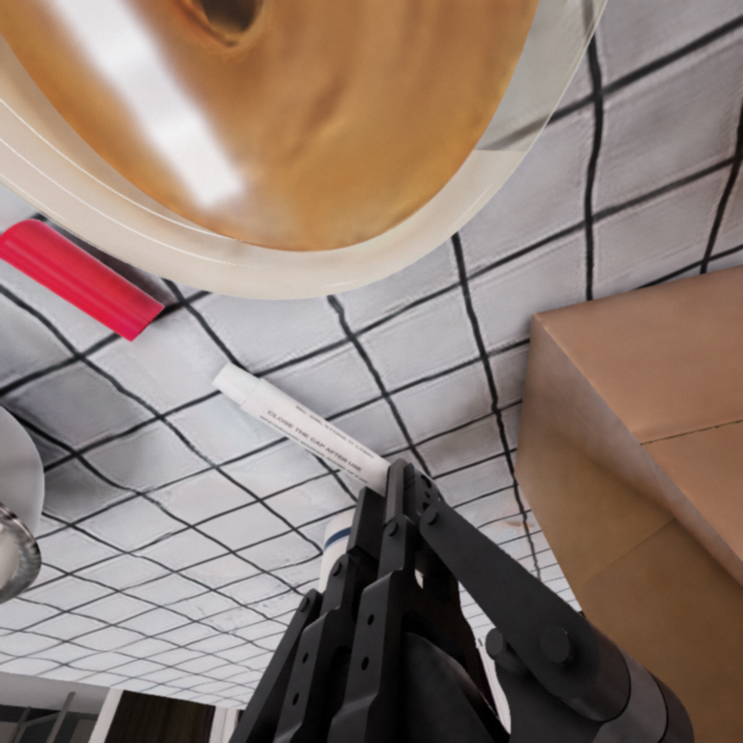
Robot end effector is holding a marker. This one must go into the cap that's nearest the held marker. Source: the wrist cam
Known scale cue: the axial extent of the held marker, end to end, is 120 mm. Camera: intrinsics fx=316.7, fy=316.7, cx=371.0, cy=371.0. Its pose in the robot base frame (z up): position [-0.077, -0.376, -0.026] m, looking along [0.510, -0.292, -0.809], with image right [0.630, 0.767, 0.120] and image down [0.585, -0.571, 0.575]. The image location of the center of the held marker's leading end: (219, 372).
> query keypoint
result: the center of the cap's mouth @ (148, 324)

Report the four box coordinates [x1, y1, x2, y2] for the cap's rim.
[134, 309, 162, 339]
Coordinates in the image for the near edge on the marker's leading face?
(219, 372)
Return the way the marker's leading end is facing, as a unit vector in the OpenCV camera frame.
[-0.75, -0.58, -0.31]
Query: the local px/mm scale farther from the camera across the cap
0.1
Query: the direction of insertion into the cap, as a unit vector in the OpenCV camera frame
[-0.63, -0.58, -0.51]
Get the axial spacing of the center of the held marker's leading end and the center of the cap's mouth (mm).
29 mm
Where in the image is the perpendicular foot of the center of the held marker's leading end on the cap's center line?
(222, 373)
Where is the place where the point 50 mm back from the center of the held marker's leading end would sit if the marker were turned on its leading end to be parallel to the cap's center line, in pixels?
(310, 433)
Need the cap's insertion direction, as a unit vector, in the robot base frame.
[-1.00, 0.00, 0.00]
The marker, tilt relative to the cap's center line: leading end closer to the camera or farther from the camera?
Farther
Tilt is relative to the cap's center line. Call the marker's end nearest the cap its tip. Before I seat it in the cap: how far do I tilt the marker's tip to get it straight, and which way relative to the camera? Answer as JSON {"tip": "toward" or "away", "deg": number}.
{"tip": "toward", "deg": 14}
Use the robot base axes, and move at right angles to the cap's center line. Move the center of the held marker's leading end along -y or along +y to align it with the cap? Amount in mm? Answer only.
+y, 4 mm
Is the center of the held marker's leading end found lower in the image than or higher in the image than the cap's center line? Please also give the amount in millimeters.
0 mm
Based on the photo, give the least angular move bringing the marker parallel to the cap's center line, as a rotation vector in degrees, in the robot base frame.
[0, 10, -9]
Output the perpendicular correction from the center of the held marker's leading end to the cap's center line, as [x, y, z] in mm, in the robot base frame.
[0.0, 3.6, 4.3]
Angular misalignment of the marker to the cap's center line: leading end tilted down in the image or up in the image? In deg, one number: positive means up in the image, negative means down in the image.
-1
